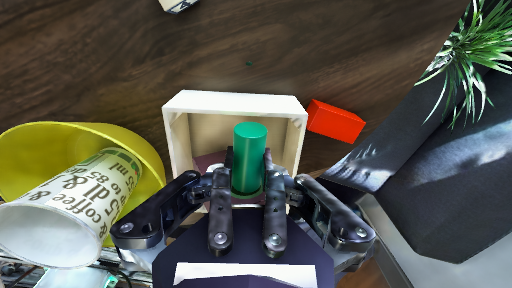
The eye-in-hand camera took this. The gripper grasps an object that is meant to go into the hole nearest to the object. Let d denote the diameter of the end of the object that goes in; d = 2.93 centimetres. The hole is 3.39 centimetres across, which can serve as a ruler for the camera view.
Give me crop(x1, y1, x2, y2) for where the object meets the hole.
crop(200, 110, 310, 220)
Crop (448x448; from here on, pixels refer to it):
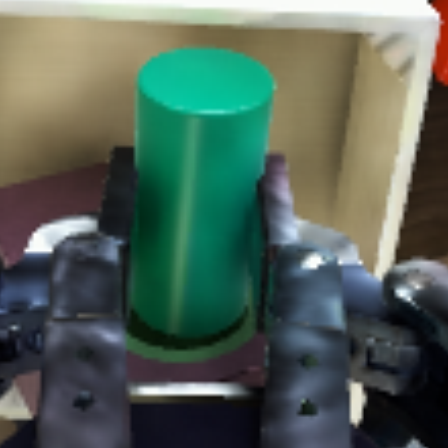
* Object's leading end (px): [189, 295]
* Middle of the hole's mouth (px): [181, 301]
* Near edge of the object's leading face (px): [187, 339]
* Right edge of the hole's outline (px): [250, 303]
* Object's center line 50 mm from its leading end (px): [198, 122]
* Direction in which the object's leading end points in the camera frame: [-0.06, 0.84, 0.54]
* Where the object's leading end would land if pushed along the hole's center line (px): [188, 300]
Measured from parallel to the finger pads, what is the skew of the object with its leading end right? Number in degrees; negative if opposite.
0
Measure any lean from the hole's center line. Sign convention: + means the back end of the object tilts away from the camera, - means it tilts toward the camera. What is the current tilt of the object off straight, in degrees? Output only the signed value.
-4
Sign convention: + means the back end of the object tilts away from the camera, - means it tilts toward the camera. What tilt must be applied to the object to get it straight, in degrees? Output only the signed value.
+4
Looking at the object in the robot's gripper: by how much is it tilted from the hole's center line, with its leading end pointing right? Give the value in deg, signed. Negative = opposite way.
0
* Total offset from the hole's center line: 1.9 mm
